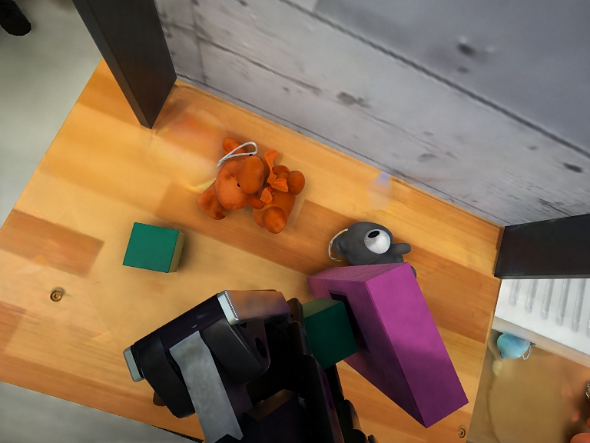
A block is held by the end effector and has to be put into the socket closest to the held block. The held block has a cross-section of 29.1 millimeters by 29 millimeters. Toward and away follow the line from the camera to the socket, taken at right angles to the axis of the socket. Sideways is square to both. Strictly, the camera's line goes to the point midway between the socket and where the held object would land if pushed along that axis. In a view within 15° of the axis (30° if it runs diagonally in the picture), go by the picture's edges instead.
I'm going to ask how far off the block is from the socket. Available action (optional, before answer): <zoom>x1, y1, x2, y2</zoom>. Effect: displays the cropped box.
<zoom>290, 260, 400, 370</zoom>
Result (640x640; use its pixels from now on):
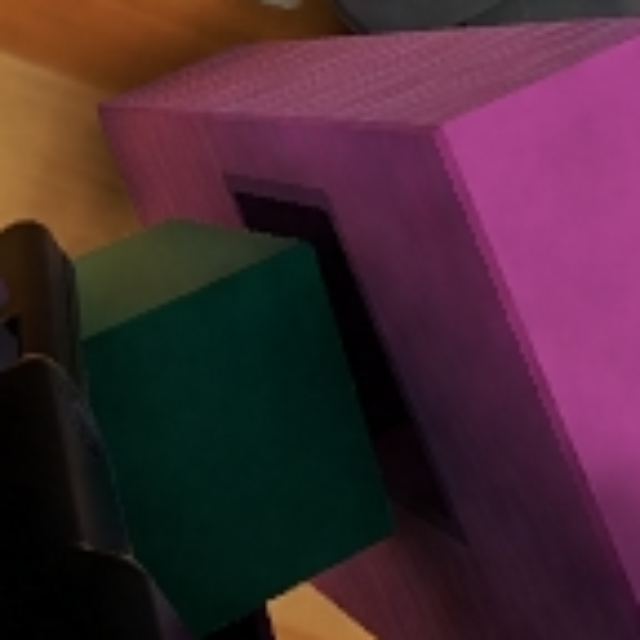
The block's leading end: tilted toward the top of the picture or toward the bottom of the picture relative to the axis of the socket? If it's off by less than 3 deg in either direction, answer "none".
none
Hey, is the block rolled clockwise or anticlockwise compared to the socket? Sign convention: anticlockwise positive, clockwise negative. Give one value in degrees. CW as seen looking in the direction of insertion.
-5.0
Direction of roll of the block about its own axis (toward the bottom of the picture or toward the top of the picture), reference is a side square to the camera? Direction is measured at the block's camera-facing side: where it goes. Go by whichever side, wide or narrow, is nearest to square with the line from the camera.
down
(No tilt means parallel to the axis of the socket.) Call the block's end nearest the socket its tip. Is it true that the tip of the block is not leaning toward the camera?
Yes
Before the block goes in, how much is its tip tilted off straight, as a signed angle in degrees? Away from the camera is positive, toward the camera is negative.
+11.9°
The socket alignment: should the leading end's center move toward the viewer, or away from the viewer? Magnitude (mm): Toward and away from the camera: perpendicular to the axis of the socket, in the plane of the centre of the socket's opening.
5.2 mm toward
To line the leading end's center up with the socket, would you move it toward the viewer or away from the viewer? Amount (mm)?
5.2 mm toward
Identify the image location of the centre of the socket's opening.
[332, 340]
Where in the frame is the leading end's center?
[279, 362]
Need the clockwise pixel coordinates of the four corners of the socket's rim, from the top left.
[232, 190], [327, 209], [452, 521], [337, 453]
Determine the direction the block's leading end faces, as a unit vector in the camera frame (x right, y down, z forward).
[0.88, -0.25, 0.41]
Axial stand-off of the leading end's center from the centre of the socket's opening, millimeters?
4.7 mm
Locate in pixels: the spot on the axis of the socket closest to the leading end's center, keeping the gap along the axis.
[291, 360]
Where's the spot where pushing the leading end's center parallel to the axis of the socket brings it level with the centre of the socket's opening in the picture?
[319, 343]
